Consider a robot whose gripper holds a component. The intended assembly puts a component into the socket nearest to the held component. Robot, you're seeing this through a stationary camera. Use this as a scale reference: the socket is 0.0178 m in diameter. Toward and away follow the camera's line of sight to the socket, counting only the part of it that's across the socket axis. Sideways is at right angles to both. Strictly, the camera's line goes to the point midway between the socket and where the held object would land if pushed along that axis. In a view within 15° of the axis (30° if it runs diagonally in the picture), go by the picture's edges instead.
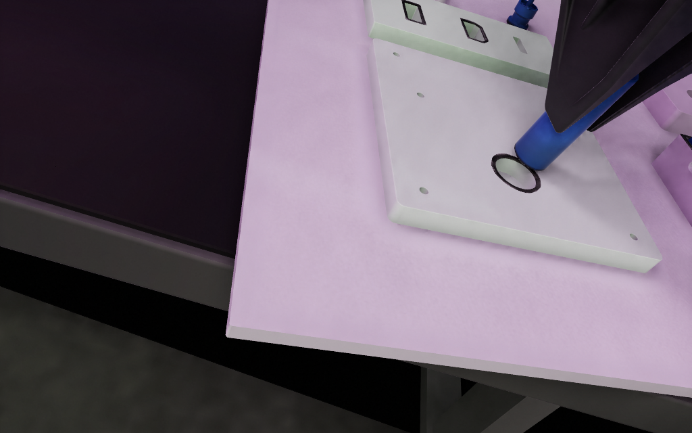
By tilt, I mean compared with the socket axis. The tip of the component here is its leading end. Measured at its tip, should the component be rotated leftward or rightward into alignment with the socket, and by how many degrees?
Rightward, 6.4°
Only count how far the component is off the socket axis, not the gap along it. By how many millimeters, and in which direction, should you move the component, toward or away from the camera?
13 mm toward the camera
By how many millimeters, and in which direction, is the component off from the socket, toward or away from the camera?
13 mm away from the camera
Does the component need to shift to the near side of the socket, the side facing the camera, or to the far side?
near
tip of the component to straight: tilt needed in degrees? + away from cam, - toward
-5.3°
